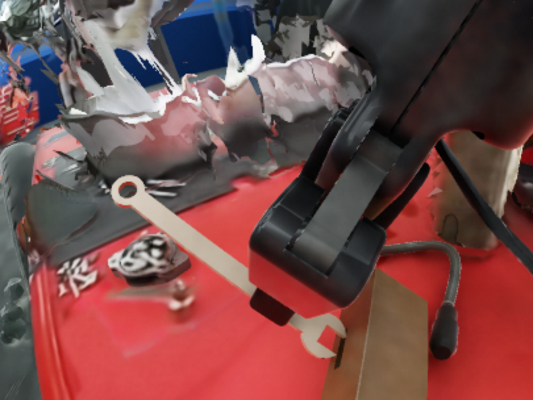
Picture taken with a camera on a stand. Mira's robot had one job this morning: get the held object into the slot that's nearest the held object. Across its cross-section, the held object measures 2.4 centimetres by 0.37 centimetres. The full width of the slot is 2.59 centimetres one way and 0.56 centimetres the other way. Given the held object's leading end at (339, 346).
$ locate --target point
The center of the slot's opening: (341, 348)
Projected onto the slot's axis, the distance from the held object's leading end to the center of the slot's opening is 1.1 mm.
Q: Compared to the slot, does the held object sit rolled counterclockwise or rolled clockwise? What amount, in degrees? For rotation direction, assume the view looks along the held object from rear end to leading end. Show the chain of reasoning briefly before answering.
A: Across its leading end, its midline runs from (333, 358) to (346, 334)
Matched to the slot, that would run from (335, 357) to (343, 336)
So it's rolled about 21° clockwise
=> Clockwise, 21°
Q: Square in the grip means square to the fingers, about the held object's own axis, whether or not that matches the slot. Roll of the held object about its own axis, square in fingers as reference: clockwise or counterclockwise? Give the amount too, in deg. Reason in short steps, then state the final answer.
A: Across its leading end, its midline runs from (333, 358) to (346, 334)
Square in the fingers, that would run from (335, 357) to (343, 336)
So it's rolled about 22° clockwise
=> Clockwise, 22°
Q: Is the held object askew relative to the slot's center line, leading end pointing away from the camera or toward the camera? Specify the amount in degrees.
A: Toward, 7°
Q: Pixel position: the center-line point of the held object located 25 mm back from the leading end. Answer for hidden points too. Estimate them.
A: (301, 320)
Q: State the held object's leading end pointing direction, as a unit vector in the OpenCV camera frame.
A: [0.81, 0.58, 0.03]
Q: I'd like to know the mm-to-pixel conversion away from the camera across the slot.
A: 0.7
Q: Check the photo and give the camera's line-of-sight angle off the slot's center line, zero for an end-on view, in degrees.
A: 67°
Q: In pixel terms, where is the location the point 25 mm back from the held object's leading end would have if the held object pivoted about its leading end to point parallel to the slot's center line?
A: (300, 324)
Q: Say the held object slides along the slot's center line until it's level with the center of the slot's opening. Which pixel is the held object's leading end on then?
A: (341, 347)
